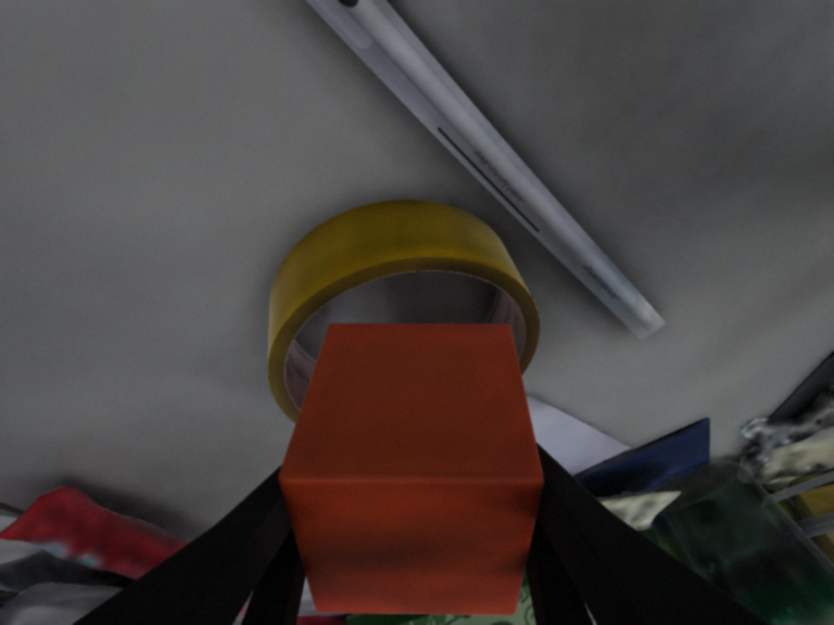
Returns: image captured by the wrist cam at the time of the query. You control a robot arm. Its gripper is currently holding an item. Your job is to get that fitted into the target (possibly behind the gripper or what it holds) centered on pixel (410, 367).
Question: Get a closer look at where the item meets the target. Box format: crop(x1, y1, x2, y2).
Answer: crop(150, 115, 660, 625)
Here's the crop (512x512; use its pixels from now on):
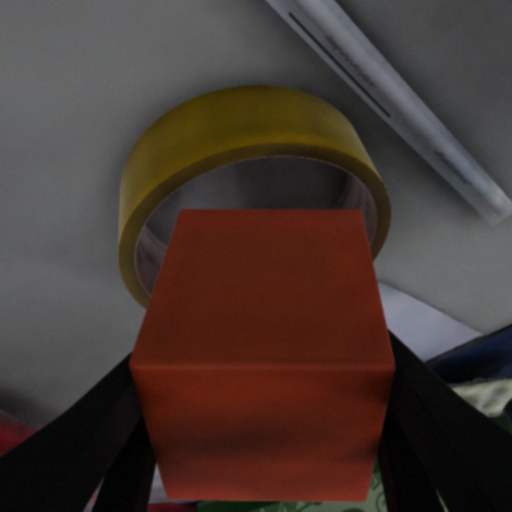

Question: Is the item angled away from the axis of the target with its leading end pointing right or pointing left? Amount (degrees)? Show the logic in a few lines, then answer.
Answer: Leading end at (270, 277)
30 mm back along its center line: (269, 364)
If it were straight, that would be at (295, 372)
The difference has a component of 23.1 px left
At about 4.11 px/mm, that's 23.1 / 4.11 = 5.6 mm
Its back end leans asin(5.6 / 30) = 11° that way, so its leading end points right
Answer: Right, 11°

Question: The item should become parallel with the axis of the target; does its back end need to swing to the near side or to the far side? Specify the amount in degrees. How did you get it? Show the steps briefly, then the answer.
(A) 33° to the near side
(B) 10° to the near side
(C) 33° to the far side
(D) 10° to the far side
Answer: If it were straight, the item would be seen about 53° from end-on
It's seen about 43° from end-on
Its back end leans 53 - 43 = 10° to the near side, so its leading end points to the far side
Answer: D

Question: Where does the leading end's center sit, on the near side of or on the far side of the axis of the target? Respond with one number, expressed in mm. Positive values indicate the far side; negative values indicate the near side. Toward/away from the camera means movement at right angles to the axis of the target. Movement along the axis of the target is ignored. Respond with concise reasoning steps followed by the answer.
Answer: Leading end at (270, 277), target at (261, 253)
Gap along the axis ≈ 13.0 mm
Pushed straight in, it lands at (262, 245)
Its miss has a component of 7.2 px to the near side
Scale that way ≈ 2.07 px/mm
Offset = 7.2 / 2.07 = 3.5 mm
Answer: -3.5

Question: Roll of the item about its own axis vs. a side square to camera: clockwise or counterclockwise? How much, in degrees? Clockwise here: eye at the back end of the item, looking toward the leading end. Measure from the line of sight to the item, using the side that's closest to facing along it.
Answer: Counterclockwise, 1°

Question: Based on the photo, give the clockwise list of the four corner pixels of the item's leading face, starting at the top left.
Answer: (179, 207), (362, 207), (345, 335), (196, 334)

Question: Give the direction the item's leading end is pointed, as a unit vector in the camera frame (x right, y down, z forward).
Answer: [0.01, -0.55, 0.83]

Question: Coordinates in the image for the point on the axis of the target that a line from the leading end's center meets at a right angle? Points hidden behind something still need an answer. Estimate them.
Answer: (269, 285)
